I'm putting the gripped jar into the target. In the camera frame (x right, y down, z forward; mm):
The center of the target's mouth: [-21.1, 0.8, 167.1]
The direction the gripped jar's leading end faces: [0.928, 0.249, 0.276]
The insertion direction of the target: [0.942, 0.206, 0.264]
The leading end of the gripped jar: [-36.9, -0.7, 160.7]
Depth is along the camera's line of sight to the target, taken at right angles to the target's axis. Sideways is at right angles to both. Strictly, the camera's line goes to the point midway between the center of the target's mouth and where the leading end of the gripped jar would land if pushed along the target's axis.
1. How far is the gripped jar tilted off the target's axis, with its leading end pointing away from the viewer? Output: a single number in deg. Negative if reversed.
1
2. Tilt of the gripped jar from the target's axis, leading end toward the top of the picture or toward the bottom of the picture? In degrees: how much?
3° down
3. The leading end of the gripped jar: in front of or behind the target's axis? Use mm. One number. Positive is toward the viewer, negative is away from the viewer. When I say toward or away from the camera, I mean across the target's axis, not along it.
2.0
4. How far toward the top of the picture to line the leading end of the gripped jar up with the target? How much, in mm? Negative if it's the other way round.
2.0
